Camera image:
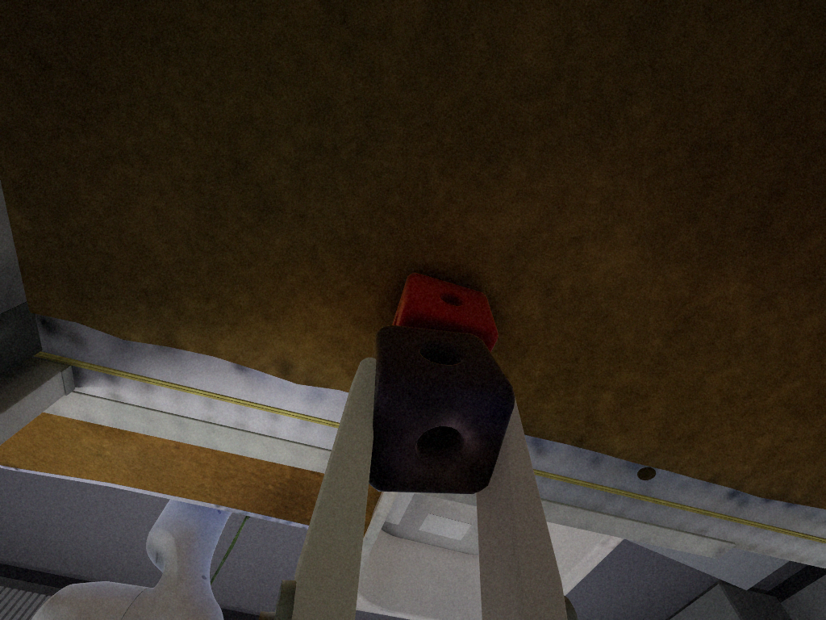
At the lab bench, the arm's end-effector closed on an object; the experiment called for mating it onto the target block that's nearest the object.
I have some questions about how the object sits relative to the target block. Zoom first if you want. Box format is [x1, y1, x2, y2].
[300, 270, 530, 500]
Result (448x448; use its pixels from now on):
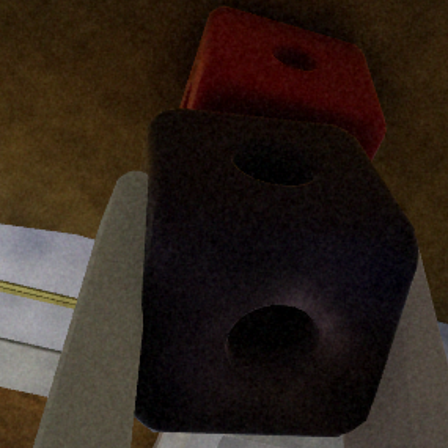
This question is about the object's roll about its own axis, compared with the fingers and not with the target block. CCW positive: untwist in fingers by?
-5°
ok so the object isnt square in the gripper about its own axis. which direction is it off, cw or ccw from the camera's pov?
ccw
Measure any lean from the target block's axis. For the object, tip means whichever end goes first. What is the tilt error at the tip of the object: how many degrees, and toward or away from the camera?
6° away from the camera
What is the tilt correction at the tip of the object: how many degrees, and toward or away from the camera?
6° toward the camera
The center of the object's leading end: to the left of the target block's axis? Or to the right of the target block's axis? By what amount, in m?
0.0055 m left
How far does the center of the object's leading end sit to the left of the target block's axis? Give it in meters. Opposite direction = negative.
0.0055
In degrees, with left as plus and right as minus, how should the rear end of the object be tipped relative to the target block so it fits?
+10°
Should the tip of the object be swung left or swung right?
It should be swung right.
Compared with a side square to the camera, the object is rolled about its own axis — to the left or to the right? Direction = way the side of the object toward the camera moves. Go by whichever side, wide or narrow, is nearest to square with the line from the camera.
Right
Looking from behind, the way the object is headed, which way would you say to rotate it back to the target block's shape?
Clockwise.
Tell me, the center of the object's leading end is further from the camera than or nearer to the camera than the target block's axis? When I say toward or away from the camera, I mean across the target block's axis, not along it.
Further
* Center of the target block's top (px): [267, 179]
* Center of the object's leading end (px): [235, 200]
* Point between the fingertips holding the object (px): [254, 218]
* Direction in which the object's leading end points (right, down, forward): [-0.12, -0.38, 0.92]
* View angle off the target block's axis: 36°
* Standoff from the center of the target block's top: 0.0051 m
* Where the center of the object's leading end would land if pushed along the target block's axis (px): [235, 182]
